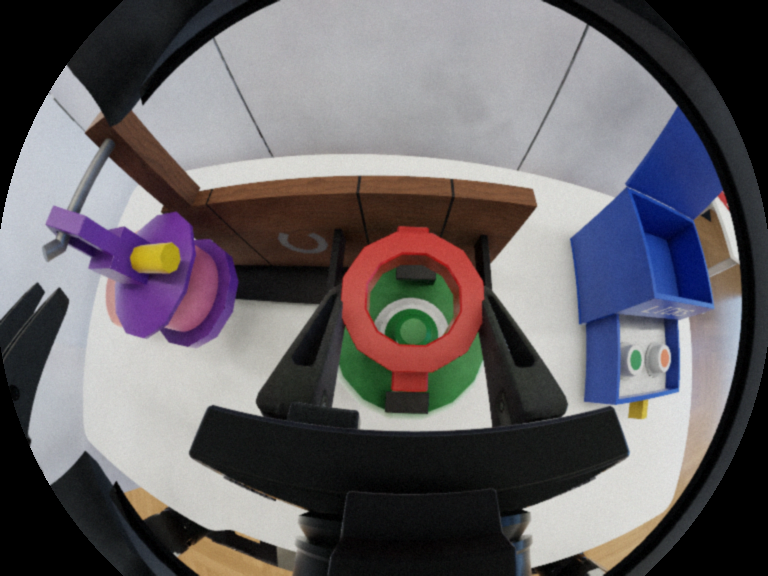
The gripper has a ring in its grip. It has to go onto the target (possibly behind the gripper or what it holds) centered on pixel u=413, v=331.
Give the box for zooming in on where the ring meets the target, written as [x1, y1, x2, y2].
[280, 140, 540, 400]
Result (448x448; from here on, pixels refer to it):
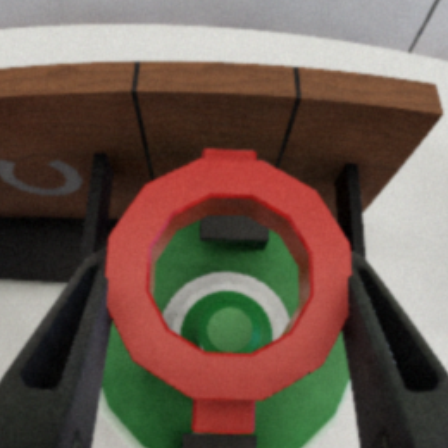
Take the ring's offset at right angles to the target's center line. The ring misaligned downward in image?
No
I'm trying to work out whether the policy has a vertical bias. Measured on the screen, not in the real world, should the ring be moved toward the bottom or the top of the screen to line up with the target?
Bottom
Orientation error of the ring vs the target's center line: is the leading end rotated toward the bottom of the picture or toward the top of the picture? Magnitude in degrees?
0°
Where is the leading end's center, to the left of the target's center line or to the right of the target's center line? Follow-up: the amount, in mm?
1.8 mm left
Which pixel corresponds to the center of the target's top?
[230, 329]
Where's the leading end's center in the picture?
[227, 284]
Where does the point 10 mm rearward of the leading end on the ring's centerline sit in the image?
[229, 275]
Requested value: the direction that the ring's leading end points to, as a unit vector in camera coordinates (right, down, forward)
[0.03, 0.28, 0.96]
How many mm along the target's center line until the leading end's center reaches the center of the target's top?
Can't tell exactly when looking along the axis: about 12 to 28 mm. A side view would help.
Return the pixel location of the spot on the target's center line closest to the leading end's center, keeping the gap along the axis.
[234, 320]
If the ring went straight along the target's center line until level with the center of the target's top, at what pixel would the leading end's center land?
[223, 297]
